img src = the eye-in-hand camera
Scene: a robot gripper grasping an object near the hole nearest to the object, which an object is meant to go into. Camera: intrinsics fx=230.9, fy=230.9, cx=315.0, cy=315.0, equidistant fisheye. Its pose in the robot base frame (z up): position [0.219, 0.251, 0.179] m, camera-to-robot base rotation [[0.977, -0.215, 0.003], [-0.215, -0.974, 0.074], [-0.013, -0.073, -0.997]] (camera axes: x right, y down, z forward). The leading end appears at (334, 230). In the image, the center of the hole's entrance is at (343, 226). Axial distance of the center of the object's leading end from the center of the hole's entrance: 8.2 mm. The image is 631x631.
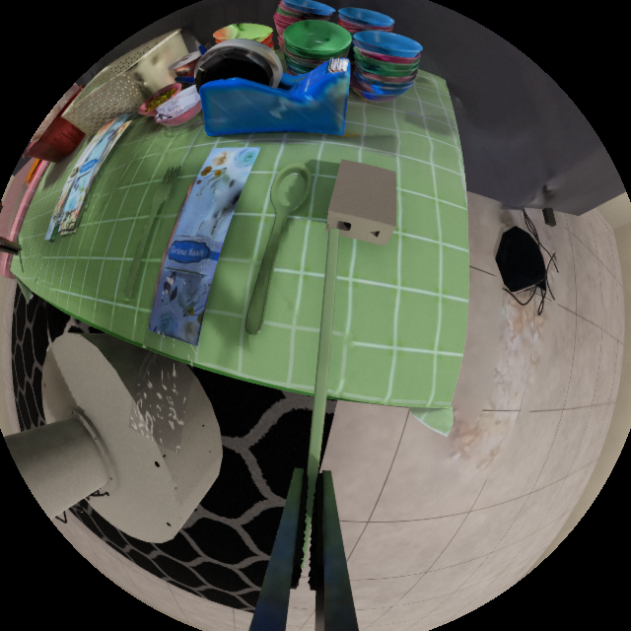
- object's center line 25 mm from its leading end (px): (331, 263)
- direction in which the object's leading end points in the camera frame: [0.10, -0.93, 0.36]
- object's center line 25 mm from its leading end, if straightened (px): (326, 264)
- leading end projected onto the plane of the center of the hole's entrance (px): (336, 221)

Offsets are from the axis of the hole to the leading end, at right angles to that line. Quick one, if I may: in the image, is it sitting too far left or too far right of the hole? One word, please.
left

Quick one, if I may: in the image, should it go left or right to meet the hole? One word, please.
right

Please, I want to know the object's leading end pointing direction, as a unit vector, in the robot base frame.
[0.29, 0.91, -0.30]

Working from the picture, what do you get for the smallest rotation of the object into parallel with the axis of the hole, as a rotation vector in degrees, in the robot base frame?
[3, -3, -6]

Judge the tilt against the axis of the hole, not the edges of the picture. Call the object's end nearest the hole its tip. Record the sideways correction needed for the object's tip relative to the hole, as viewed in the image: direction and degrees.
Right, 6°

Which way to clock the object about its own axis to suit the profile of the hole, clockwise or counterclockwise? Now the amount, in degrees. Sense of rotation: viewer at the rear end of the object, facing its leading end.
Hard to tell from this view: probably between 30° clockwise and 7° counterclockwise. A closer look or another angle would help.

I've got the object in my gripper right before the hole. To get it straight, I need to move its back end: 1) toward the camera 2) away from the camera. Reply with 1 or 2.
2

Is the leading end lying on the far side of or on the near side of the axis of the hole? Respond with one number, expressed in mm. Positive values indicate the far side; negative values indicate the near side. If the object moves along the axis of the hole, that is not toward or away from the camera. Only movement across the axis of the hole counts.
-3.5

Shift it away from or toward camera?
Away

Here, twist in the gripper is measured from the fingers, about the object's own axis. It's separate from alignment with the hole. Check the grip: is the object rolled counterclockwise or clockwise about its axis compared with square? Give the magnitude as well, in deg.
Hard to tell from this view: probably between 12° clockwise and 24° counterclockwise. A closer look or another angle would help.

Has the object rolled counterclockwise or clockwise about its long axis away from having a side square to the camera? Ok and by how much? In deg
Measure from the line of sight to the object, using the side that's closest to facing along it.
Unclear from this view: somewhere between 16° clockwise and 20° counterclockwise. I'd look again from closer, or from another side.

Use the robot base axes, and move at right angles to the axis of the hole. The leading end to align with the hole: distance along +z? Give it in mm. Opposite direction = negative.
-3.4
